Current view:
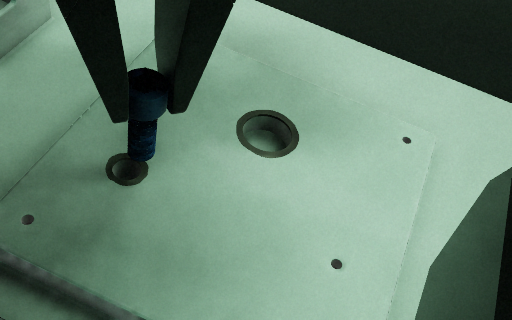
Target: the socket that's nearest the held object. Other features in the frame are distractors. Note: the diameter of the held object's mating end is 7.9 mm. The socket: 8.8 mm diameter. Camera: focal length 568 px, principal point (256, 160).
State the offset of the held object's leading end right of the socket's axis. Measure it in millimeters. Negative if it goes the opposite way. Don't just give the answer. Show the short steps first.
Leading end at (141, 152), socket at (127, 168)
Gap along the axis ≈ 8.3 mm
Pushed straight in, it lands at (140, 169)
Its miss has a component of 13.6 px right
Scale that way ≈ 3.36 px/mm
Offset = 13.6 / 3.36 = 4.0 mm
Final answer: 4.0
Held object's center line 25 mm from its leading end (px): (144, 91)
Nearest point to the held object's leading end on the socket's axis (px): (127, 151)
